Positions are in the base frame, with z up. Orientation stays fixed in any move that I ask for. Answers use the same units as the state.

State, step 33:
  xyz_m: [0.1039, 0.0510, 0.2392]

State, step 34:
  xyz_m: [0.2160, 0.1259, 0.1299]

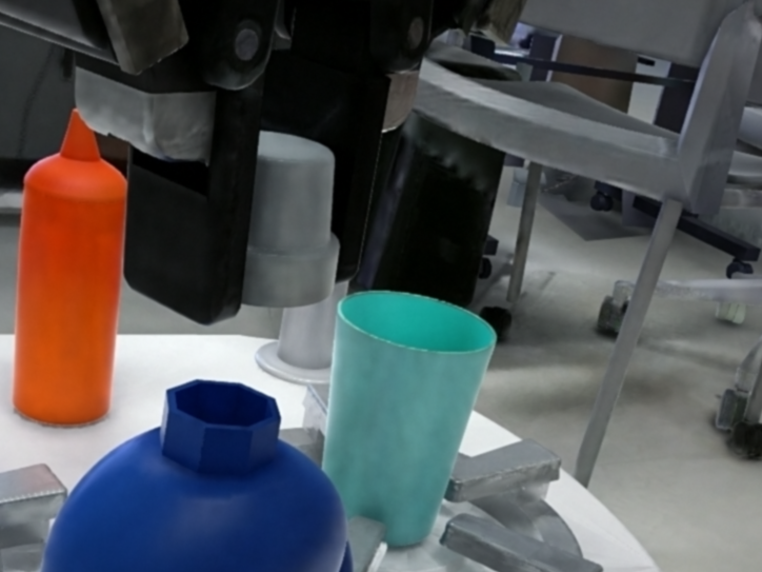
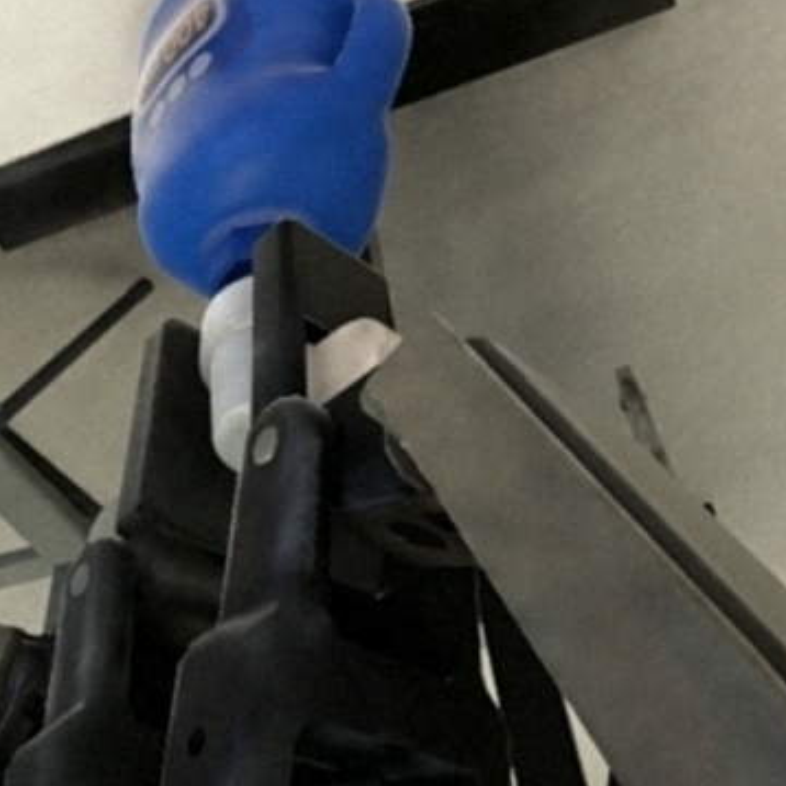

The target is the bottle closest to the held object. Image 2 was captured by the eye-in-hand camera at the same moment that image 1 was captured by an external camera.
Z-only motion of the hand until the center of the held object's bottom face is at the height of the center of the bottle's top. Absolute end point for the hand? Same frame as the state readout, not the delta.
[0.2160, 0.1259, 0.1108]
